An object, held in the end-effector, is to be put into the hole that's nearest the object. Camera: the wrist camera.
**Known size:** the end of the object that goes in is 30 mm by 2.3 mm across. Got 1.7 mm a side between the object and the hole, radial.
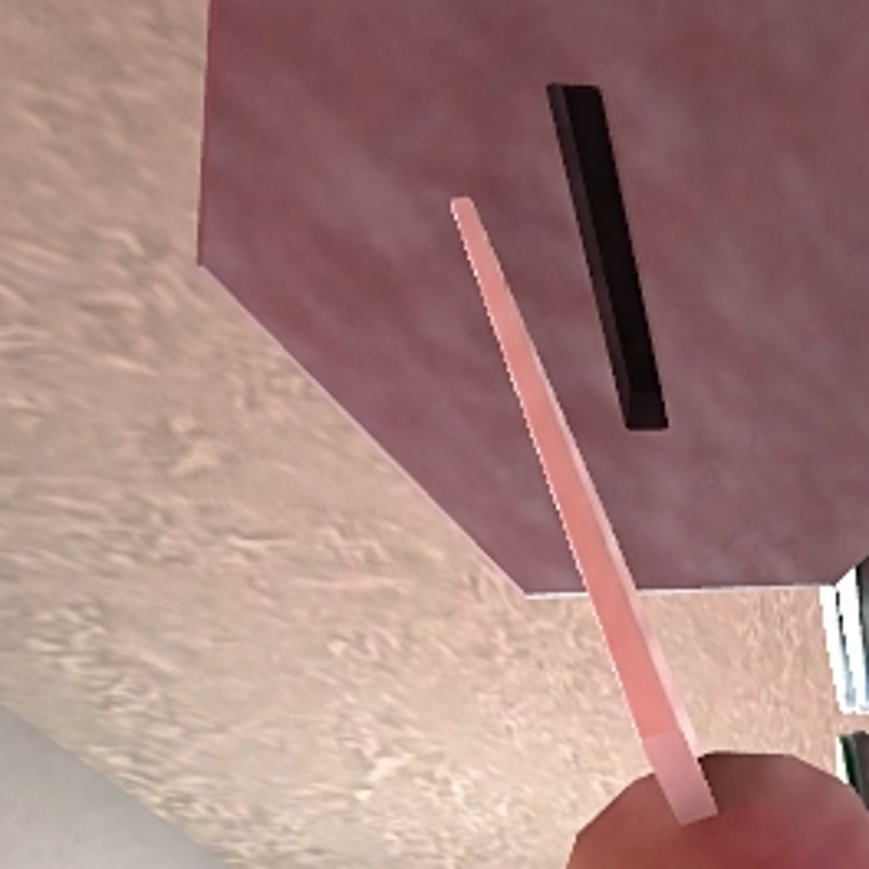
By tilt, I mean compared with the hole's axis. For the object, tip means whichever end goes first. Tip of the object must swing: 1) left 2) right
2
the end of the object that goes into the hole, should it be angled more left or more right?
right
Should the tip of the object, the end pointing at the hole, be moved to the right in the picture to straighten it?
Yes
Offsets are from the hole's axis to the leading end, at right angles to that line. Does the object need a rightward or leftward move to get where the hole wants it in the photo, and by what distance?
Rightward, 8.8 mm
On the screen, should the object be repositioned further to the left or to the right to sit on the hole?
It should be repositioned further to the right.
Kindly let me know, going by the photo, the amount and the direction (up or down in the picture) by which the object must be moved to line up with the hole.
Up, 3.9 mm
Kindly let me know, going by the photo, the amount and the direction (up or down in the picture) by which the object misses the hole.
Down, 3.9 mm
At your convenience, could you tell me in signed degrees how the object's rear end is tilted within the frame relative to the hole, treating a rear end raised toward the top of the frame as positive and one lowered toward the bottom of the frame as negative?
-2.9°
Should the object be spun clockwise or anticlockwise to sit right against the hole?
clockwise
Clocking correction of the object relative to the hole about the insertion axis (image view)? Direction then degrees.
CW 8.8 deg
